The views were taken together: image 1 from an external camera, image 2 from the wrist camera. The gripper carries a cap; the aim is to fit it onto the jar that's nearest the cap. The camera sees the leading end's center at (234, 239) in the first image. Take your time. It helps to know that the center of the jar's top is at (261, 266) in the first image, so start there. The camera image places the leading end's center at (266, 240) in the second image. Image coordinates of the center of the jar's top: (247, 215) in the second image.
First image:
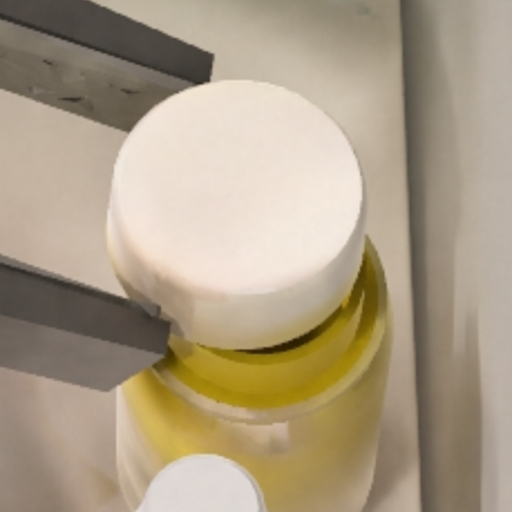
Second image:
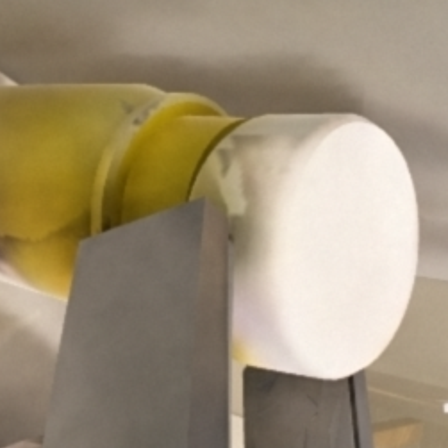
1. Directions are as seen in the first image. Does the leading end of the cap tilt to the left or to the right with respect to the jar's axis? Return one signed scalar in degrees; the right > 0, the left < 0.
-1
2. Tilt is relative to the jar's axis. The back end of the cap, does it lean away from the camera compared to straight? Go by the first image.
Yes
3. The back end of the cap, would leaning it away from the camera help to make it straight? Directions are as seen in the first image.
No
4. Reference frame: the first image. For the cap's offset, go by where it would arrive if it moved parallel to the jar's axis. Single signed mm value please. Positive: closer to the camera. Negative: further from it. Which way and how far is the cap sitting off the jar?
-1
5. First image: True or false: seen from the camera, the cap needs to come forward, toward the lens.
True
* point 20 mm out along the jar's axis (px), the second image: (383, 234)
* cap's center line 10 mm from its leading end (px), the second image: (333, 245)
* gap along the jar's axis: 5 mm
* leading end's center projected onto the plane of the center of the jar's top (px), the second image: (233, 235)
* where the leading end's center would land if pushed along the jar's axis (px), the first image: (233, 255)
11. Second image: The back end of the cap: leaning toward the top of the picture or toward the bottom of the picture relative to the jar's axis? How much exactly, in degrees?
up, 3°
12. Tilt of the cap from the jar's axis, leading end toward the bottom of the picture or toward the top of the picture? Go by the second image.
down
